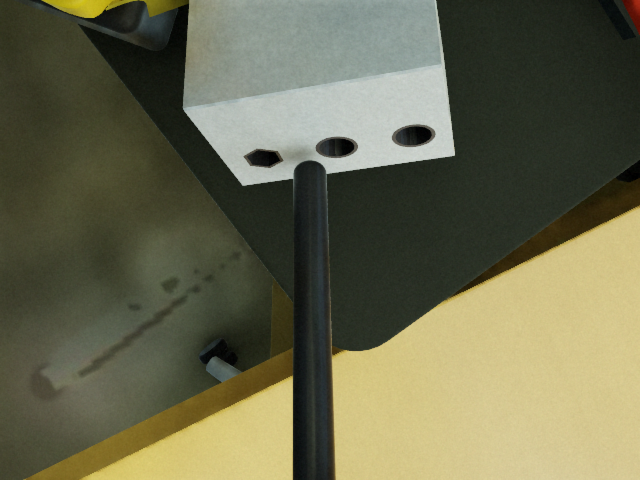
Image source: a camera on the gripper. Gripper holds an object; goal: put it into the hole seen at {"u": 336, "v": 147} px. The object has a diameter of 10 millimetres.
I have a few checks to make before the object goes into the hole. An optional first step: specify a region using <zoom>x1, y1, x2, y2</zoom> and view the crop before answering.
<zoom>240, 130, 400, 290</zoom>
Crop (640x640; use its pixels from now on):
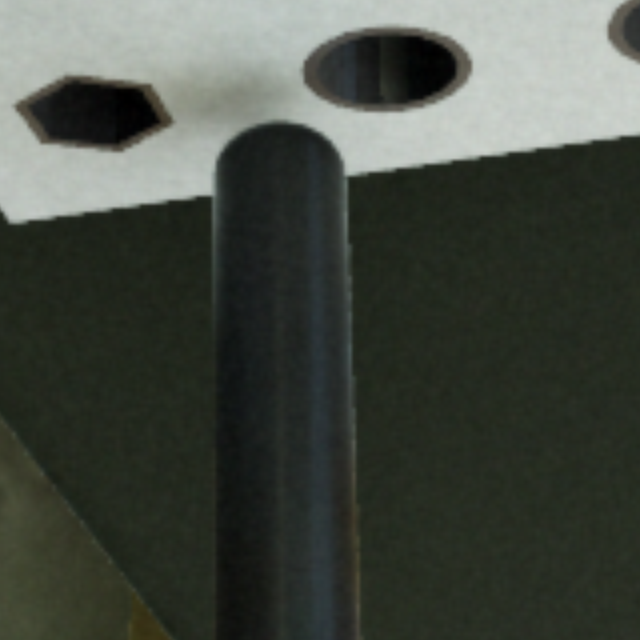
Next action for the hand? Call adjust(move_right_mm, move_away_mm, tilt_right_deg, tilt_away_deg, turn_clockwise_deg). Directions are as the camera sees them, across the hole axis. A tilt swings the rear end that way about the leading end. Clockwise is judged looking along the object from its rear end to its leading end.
adjust(8.3, -2.5, 0, 10, 0)
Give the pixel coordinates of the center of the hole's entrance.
(387, 70)
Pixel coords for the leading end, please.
(279, 146)
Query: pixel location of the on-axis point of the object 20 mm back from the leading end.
(282, 365)
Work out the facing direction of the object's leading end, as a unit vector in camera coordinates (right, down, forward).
[-0.02, -0.84, 0.54]
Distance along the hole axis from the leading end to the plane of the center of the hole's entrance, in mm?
4.9 mm
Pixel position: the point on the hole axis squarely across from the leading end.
(389, 126)
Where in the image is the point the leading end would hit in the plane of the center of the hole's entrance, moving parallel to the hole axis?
(278, 90)
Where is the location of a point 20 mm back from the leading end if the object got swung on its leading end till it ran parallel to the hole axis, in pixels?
(284, 388)
